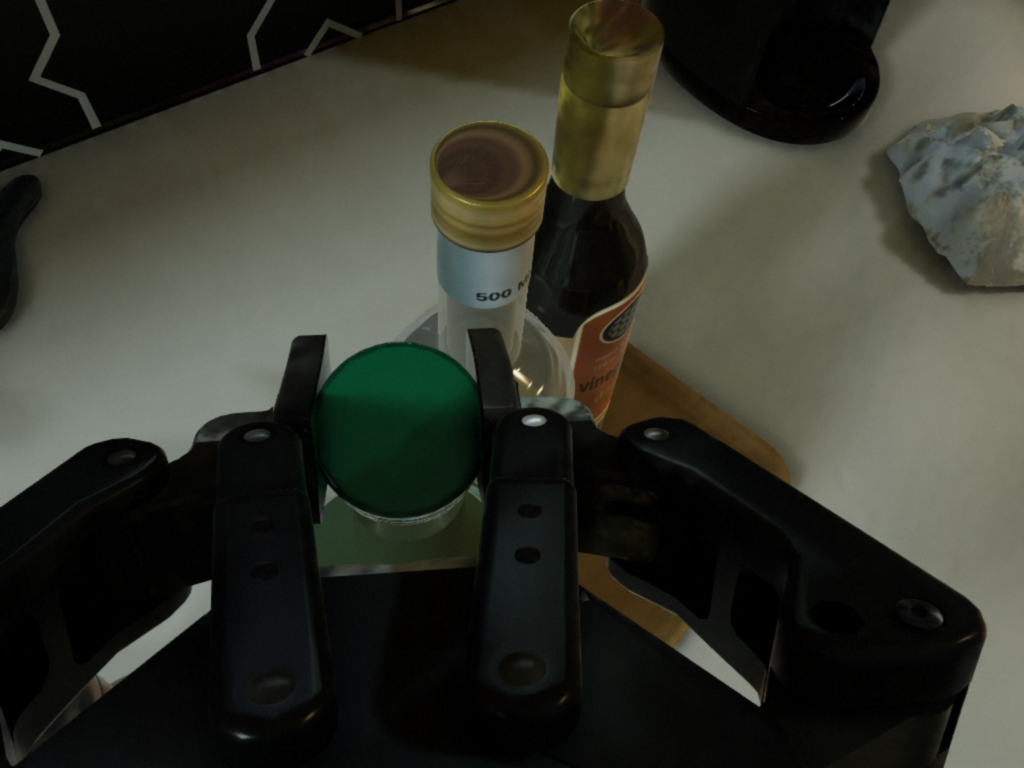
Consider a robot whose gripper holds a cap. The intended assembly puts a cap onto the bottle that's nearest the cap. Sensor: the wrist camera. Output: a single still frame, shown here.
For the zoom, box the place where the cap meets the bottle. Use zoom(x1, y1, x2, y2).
zoom(250, 300, 520, 570)
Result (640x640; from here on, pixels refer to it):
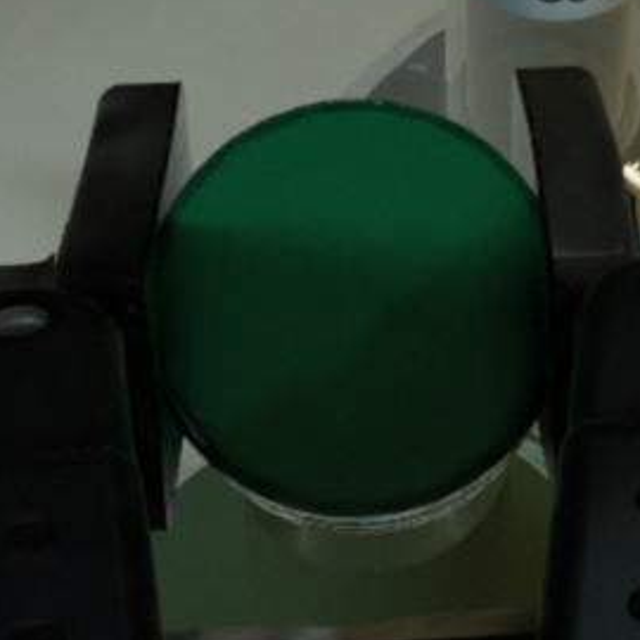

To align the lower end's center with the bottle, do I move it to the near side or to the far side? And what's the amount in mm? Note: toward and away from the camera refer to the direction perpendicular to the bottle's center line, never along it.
Far side, 0.1 mm

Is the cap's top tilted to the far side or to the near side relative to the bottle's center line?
Near side

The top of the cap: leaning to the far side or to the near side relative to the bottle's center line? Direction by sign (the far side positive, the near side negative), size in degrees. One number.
-20

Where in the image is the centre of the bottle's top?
(372, 440)

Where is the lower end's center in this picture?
(362, 346)

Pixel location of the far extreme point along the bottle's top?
(361, 317)

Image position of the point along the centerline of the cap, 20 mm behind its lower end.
(357, 309)

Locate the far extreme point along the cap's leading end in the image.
(346, 164)

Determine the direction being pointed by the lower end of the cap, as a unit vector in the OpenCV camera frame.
[-0.10, 0.20, 0.97]

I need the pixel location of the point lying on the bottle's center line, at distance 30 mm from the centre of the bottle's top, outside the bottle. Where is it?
(358, 278)

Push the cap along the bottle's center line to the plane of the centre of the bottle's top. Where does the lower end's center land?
(371, 441)

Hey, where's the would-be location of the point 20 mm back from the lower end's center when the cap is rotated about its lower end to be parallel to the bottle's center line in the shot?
(352, 223)

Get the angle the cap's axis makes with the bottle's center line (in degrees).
20 degrees
